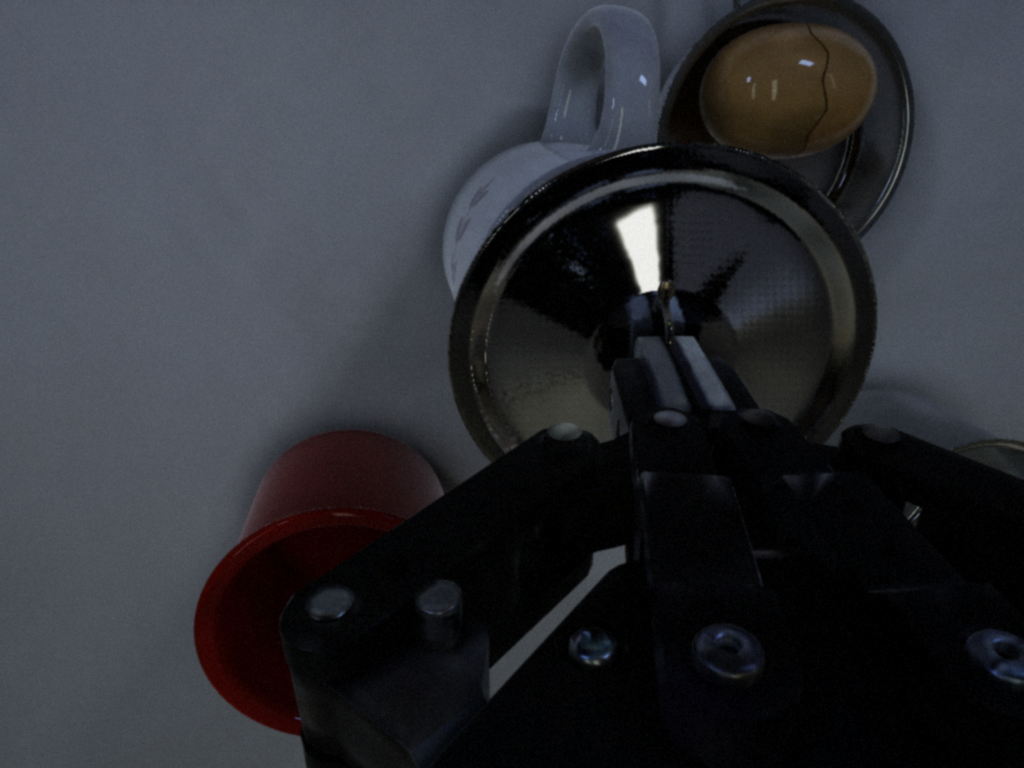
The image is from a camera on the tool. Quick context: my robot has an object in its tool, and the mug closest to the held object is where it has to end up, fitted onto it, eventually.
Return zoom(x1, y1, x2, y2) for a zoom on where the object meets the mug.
zoom(340, 0, 920, 580)
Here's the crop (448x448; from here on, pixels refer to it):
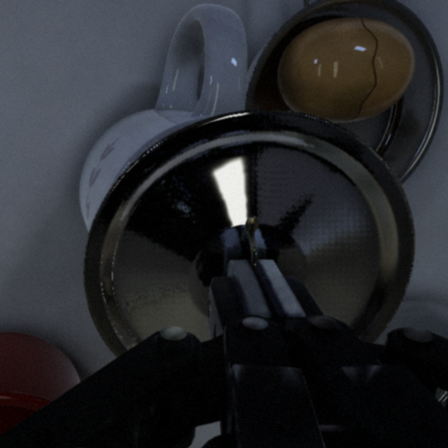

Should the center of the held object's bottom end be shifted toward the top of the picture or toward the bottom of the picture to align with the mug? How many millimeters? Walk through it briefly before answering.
Leading end at (245, 272), mug at (213, 238)
Gap along the axis ≈ 28.5 mm
Pushed straight on, it lands at (217, 248)
Its miss has a component of 10.4 px toward the bottom of the picture
Scale that way ≈ 2.73 px/mm
Offset = 10.4 / 2.73 = 3.8 mm
Answer: up, 3.8 mm

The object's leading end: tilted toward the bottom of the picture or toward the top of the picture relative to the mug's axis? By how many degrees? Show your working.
Leading end at (245, 272)
10 mm back along its center line: (251, 288)
If it were straight, that would be at (257, 282)
The difference has a component of 5.5 px toward the bottom of the picture
At about 3.23 px/mm, that's 5.5 / 3.23 = 1.7 mm
Its rear end leans asin(1.7 / 10) = 10° that way, so its leading end points toward the top of the picture
Answer: up, 10°

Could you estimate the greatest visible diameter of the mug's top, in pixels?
233 px

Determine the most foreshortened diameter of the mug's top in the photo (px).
214 px

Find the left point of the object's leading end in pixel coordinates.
(109, 268)

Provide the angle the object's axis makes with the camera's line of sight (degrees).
29°
